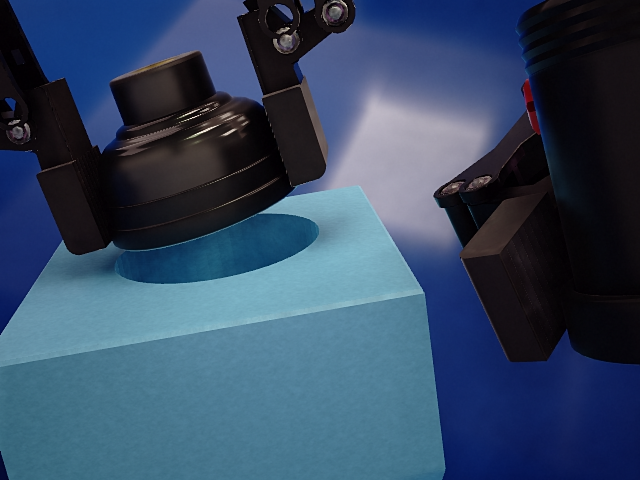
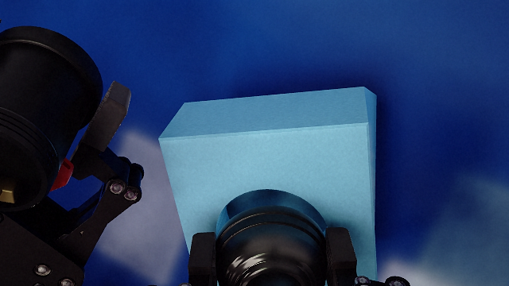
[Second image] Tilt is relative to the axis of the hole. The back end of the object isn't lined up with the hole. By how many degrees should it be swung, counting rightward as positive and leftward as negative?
-10°
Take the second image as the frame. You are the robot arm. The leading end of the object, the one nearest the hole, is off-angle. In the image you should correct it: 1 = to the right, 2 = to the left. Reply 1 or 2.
1
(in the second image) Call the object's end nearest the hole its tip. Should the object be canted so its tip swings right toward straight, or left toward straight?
Right
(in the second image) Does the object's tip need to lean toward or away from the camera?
It needs to lean toward the camera.
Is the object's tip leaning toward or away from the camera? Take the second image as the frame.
It's leaning away from the camera.
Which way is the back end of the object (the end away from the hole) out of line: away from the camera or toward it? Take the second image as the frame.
Toward it
